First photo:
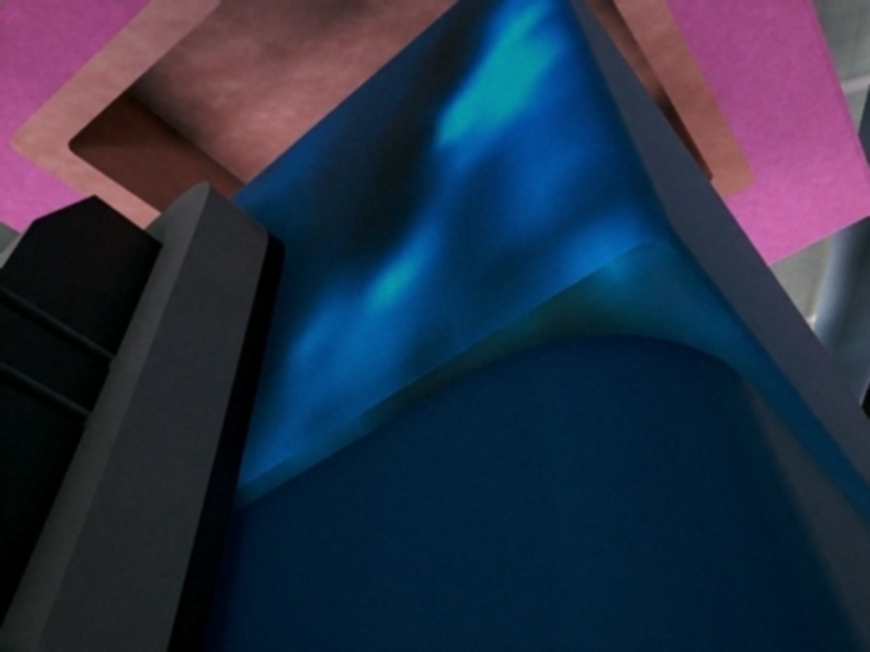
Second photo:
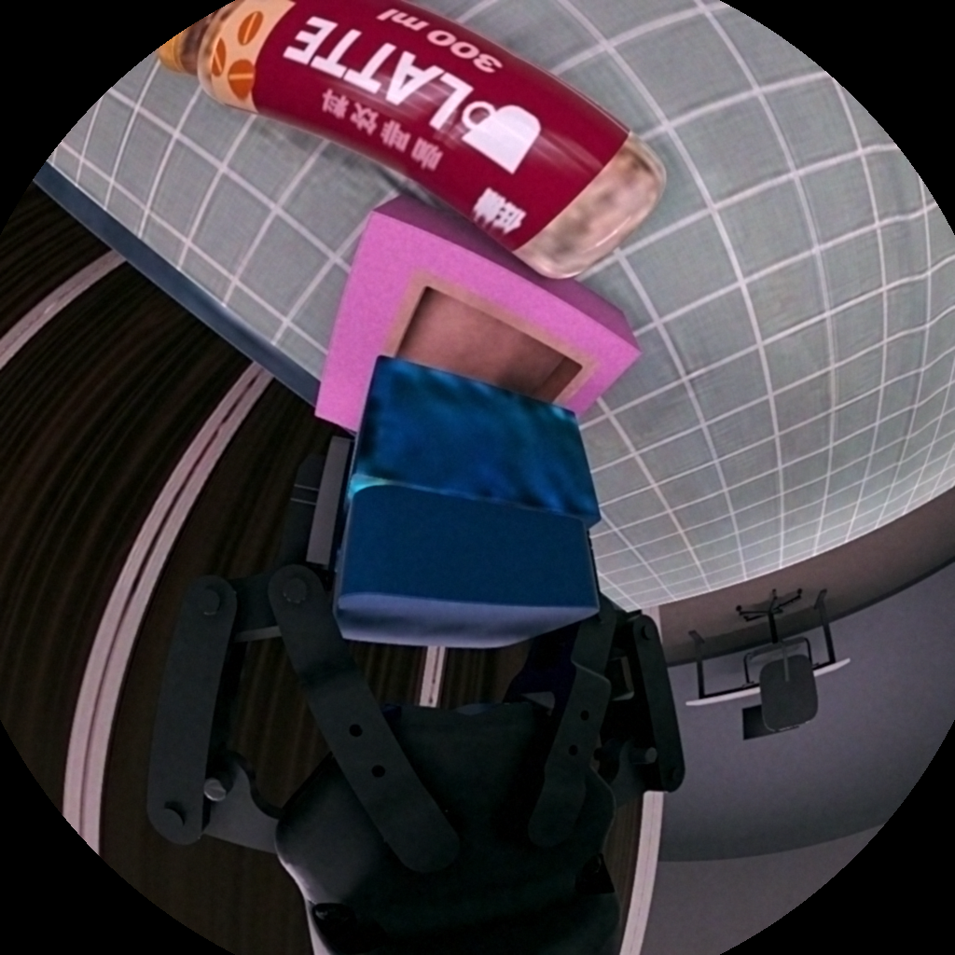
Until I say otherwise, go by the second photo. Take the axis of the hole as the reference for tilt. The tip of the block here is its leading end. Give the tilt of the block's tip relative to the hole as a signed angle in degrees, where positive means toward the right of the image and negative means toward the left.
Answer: -9°
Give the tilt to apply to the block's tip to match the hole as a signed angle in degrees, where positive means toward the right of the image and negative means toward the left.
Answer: +9°
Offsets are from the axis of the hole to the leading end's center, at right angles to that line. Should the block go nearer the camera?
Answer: Yes
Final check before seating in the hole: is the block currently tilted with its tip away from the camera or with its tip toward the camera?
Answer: It is tilted with its tip 3° toward the camera.
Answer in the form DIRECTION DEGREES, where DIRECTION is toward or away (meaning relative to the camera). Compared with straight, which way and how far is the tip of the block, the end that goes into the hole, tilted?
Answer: toward 3
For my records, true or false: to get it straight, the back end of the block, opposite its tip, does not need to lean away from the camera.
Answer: True
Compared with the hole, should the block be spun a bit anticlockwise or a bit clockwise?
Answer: clockwise
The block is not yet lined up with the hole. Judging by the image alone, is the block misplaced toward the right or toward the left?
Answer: Toward the left
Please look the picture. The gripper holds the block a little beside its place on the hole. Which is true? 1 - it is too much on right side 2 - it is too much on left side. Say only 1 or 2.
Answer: 2
